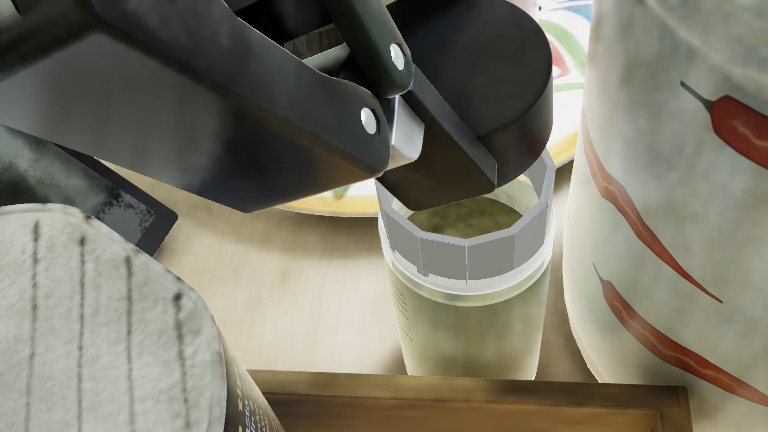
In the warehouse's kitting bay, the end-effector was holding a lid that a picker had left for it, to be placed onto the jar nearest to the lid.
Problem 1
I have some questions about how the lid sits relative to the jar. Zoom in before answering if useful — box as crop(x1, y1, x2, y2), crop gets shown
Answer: crop(230, 0, 600, 370)
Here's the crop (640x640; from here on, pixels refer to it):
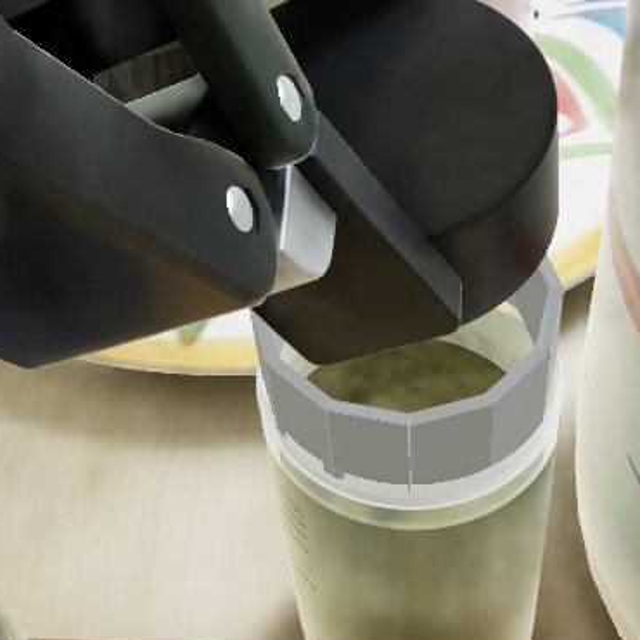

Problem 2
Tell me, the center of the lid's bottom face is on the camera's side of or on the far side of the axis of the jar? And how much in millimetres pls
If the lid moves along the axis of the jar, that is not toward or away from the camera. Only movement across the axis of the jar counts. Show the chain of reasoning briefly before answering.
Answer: Bottom at [379, 203], jar at [404, 293]
Gap along the axis ≈ 6.9 mm
Pushed straight on, it lands at [381, 235]
Its miss has a component of 59.0 px away from the camera
Scale that way ≈ 5.37 px/mm
Offset = 59.0 / 5.37 = 11.0 mm
=> far side, 11.0 mm

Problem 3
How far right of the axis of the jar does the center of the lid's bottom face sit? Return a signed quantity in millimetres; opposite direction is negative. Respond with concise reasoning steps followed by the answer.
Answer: Bottom at [379, 203], jar at [404, 293]
Gap along the axis ≈ 6.9 mm
Pushed straight on, it lands at [381, 235]
Its miss has a component of 19.6 px left
Scale that way ≈ 7.01 px/mm
Offset = 19.6 / 7.01 = 2.8 mm
=> -2.8

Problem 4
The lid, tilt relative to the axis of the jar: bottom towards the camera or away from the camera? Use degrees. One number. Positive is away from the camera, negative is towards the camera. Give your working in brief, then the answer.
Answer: Bottom at [379, 203]
20 mm back along its center line: [364, 101]
If it were straight, that would be at [372, 99]
The difference has a component of 1.2 px towards the camera
At about 5.4 px/mm, that's 1.2 / 5.4 = 0.2 mm
Its back end leans asin(0.2 / 20) = 1° that way, so its bottom points away from the camera
=> 1

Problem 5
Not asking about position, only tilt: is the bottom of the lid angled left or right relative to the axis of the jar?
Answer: right

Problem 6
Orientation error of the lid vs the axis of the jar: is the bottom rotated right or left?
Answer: right
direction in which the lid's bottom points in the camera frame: [0.16, 0.56, 0.81]
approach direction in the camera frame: [0.11, 0.57, 0.81]
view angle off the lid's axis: 42°
